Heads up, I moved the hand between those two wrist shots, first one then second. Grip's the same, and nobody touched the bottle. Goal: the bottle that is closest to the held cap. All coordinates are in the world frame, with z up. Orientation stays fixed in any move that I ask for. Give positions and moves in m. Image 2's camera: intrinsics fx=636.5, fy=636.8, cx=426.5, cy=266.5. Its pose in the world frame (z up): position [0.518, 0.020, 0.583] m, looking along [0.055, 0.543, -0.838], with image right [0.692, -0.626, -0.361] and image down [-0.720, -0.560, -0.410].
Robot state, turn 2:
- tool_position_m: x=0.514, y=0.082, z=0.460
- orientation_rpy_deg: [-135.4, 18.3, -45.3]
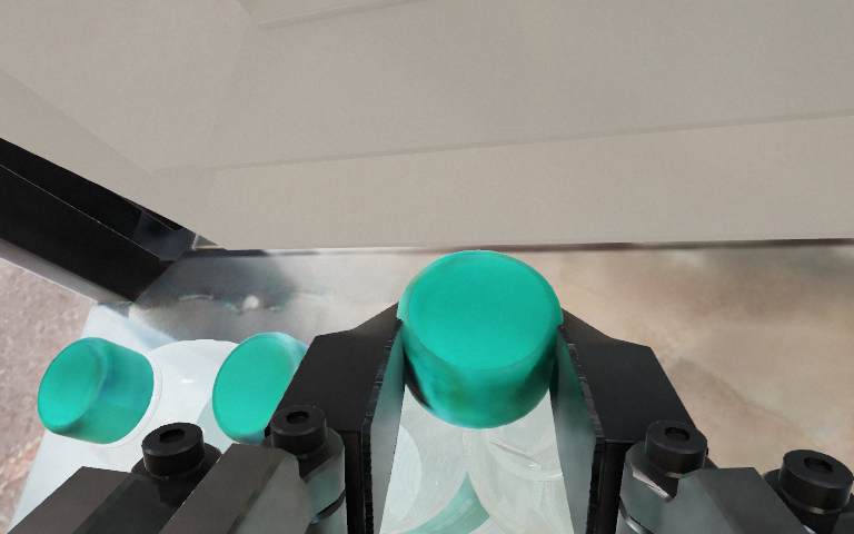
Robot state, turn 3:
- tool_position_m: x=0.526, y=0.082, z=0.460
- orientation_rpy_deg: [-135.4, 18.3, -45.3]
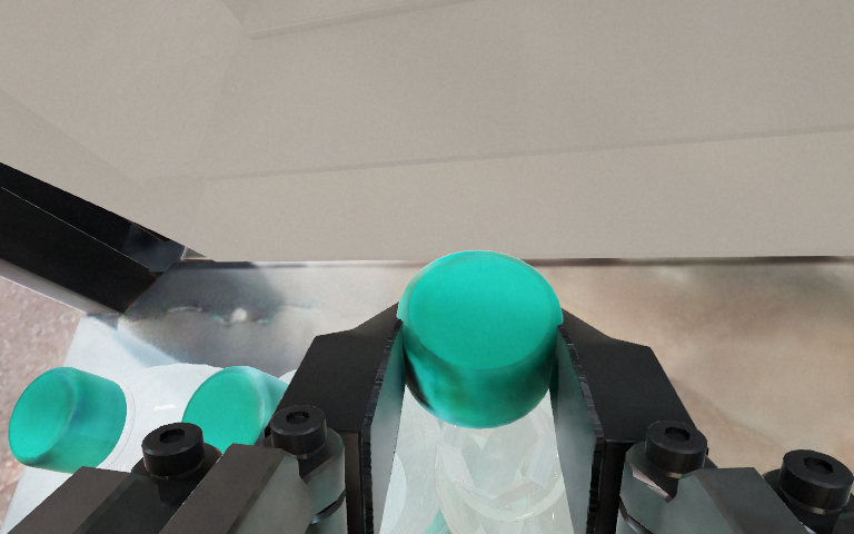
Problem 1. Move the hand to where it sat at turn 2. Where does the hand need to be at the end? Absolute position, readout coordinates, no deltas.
x=0.514, y=0.082, z=0.460
